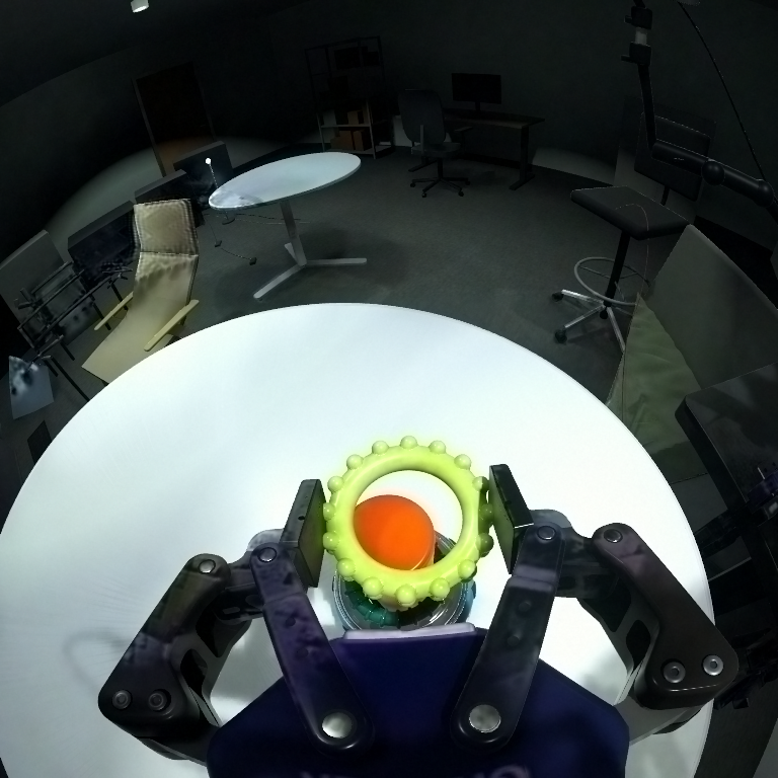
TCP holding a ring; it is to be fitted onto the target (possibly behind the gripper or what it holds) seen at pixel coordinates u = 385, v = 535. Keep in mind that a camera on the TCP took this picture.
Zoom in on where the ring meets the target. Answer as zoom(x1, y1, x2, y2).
zoom(270, 350, 520, 600)
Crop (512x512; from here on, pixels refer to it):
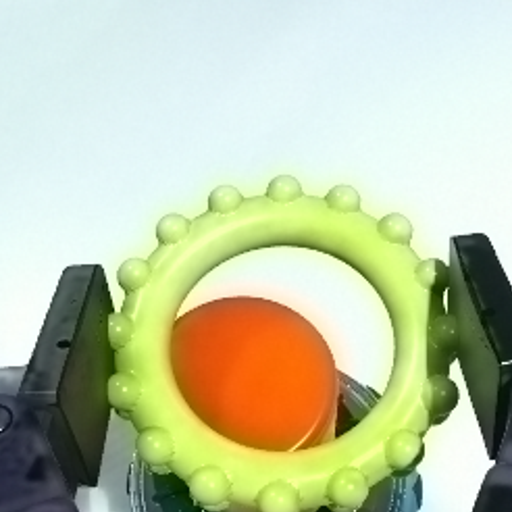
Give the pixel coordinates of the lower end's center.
(283,355)
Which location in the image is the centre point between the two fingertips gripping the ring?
(276,273)
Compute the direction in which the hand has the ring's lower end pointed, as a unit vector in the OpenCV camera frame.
[0.08, 0.60, 0.80]
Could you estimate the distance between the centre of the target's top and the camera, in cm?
16.2 cm
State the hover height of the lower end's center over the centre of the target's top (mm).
5.6
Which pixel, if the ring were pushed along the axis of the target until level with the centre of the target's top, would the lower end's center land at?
(284,365)
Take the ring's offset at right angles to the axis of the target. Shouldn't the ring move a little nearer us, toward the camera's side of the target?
Yes
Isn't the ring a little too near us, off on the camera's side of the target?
No
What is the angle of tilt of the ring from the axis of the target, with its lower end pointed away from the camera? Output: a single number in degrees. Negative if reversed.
+4
